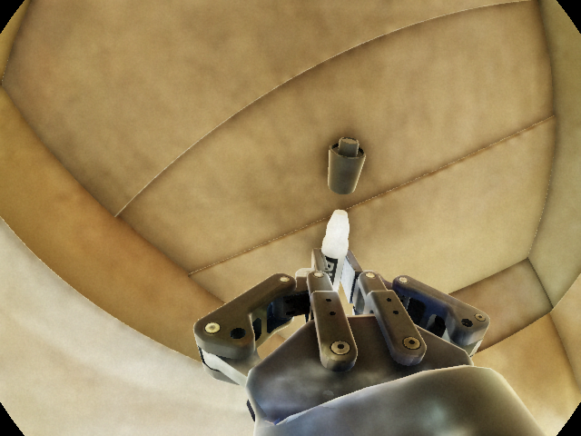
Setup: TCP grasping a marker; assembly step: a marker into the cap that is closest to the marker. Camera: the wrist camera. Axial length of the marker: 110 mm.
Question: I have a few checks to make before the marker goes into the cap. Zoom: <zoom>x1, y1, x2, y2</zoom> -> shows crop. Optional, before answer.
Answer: <zoom>260, 120, 410, 270</zoom>
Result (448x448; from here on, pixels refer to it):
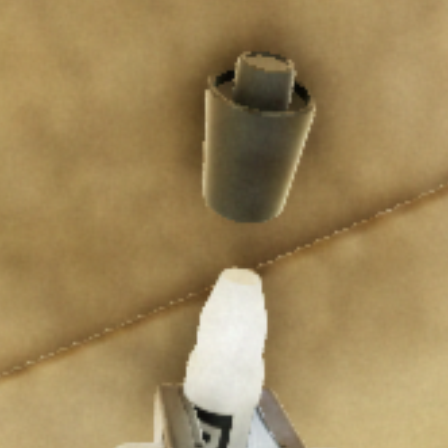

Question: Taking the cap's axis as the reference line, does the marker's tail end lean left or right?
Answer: Right

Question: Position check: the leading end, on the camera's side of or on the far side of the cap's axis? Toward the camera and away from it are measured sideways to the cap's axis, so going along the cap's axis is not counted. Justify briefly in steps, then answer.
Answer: Leading end at (240,276), cap at (243,198)
Gap along the axis ≈ 20.0 mm
Pushed straight in, it lands at (257,195)
Its miss has a component of 6.6 px away from the camera
Scale that way ≈ 2.84 px/mm
Offset = 6.6 / 2.84 = 2.3 mm
Answer: Far side

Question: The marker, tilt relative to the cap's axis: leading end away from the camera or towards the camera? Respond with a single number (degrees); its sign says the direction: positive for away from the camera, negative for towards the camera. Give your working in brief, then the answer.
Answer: Leading end at (240,276)
30 mm back along its center line: (221,397)
If it were straight, that would be at (218,374)
The difference has a component of 24.8 px towards the camera
At about 3.22 px/mm, that's 24.8 / 3.22 = 7.7 mm
Its tail end leans asin(7.7 / 30) = 15° that way, so its leading end points away from the camera
Answer: 15

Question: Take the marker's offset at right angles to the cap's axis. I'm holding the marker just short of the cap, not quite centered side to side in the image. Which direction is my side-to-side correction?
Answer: Leftward.
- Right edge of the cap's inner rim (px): (281,206)
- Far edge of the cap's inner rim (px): (247,179)
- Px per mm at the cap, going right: 5.3
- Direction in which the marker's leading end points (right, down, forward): [0.05, -0.90, -0.44]
